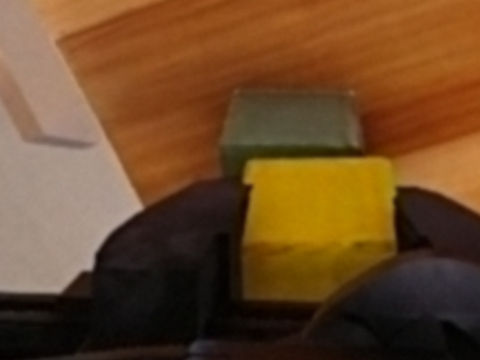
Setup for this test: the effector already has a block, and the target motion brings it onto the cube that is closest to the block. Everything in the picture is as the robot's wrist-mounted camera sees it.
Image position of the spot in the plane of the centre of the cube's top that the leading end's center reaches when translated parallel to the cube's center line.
[319, 204]
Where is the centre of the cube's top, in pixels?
[291, 205]
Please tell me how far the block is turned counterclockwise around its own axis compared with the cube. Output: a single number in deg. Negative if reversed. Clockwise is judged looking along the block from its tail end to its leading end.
2
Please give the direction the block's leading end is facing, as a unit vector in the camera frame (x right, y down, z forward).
[0.04, -0.35, 0.94]
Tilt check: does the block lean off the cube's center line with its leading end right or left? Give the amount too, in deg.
Right, 1°
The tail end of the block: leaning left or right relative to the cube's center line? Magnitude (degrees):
Left, 1°
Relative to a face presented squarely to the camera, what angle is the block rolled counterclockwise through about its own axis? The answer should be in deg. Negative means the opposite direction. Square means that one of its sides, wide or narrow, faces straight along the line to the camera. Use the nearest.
2
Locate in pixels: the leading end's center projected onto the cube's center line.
[291, 218]
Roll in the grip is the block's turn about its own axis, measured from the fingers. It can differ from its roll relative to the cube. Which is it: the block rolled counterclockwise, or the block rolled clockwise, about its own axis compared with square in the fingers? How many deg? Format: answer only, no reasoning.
Counterclockwise, 2°
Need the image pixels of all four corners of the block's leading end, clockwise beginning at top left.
[245, 157], [390, 154], [389, 273], [255, 275]
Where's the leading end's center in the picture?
[319, 217]
